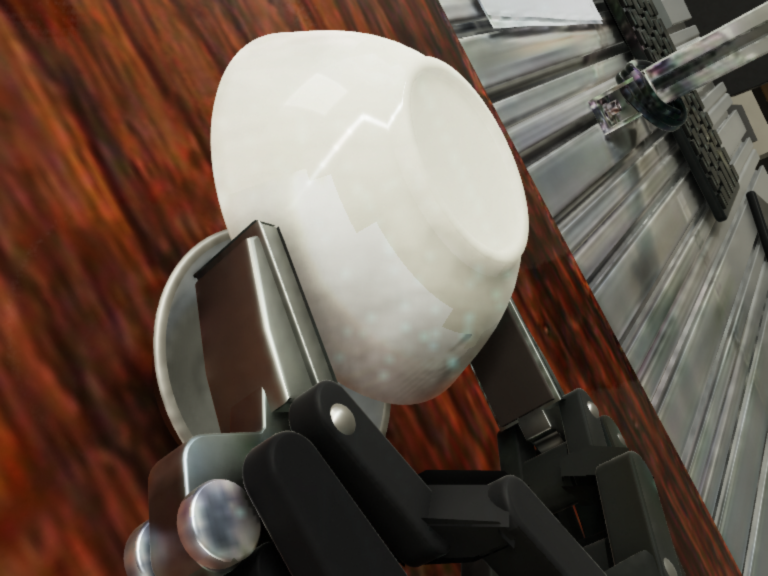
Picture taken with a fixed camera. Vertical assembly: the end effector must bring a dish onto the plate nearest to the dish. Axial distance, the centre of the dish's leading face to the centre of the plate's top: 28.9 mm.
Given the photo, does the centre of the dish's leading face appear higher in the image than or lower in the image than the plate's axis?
Higher
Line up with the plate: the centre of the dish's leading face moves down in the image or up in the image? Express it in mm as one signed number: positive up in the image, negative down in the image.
-25
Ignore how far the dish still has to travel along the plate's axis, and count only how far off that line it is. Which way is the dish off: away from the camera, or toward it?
away
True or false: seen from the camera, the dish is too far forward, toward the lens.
False
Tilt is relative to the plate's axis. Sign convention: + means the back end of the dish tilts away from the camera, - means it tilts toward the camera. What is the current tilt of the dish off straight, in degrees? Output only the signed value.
+5
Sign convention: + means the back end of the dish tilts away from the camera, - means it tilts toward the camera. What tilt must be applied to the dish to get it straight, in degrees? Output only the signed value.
-5
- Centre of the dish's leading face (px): [367, 212]
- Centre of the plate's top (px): [290, 360]
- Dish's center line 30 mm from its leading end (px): [463, 162]
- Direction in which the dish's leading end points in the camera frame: [-0.76, 0.33, 0.55]
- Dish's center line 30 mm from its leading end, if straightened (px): [457, 161]
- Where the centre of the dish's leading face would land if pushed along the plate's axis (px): [296, 252]
